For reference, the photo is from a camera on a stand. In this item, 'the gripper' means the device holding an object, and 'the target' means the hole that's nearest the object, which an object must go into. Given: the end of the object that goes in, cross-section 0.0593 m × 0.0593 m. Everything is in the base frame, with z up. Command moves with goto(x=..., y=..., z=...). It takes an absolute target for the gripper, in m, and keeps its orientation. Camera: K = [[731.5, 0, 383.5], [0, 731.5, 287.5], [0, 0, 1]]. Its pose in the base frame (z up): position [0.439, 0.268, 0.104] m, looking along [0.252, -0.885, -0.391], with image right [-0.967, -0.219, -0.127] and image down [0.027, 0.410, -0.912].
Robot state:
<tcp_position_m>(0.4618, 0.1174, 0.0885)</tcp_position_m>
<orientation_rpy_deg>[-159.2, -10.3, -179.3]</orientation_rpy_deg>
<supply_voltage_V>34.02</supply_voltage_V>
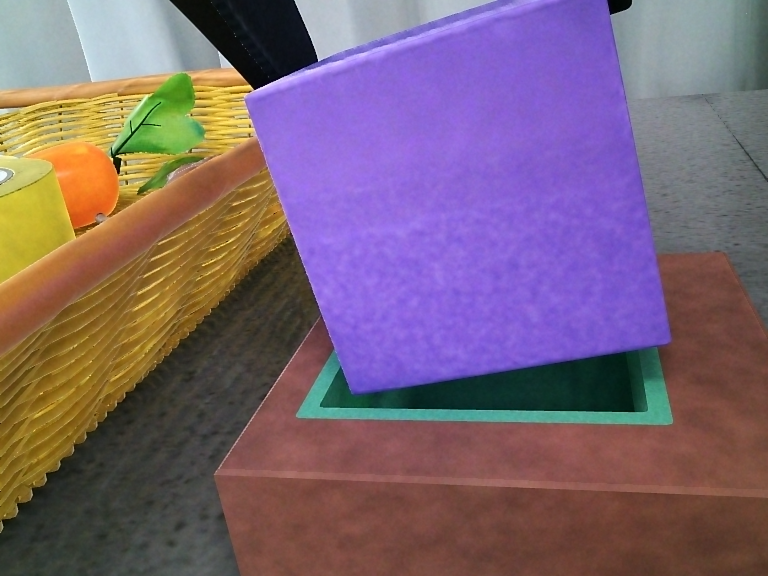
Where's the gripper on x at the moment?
0.4618 m
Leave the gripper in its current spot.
goto(x=0.4618, y=0.1174, z=0.0885)
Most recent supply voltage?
34.02 V
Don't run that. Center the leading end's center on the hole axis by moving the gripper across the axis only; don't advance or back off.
goto(x=0.4665, y=0.1204, z=0.0885)
